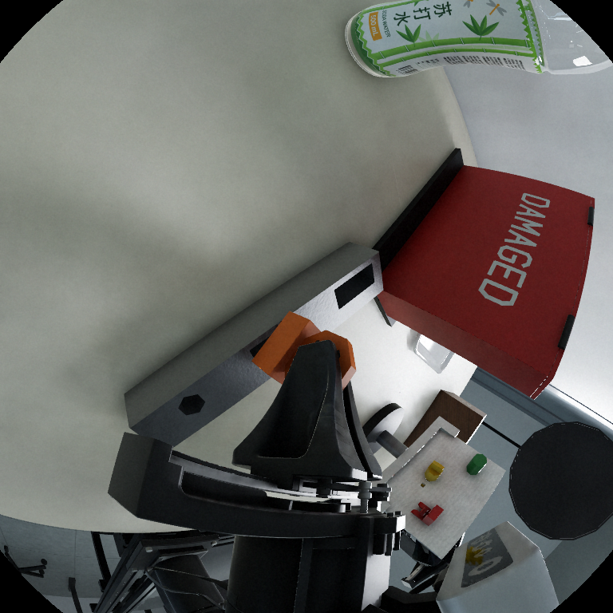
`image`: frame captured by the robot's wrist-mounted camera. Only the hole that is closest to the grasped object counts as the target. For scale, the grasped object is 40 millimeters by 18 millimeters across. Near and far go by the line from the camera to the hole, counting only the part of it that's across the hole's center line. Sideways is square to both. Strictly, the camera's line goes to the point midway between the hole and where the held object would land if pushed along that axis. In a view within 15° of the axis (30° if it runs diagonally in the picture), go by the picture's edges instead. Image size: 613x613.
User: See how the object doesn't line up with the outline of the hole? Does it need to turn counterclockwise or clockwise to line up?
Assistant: clockwise
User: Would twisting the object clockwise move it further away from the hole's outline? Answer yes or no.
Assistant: No
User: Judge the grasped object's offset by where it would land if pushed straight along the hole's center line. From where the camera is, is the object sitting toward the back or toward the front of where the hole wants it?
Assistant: front
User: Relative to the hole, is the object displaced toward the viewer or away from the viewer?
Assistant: Toward the viewer
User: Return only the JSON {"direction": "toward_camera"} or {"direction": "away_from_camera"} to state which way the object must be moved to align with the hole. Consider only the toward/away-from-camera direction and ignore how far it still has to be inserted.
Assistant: {"direction": "away_from_camera"}
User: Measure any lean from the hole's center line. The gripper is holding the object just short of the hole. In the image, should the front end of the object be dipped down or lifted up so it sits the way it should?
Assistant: up
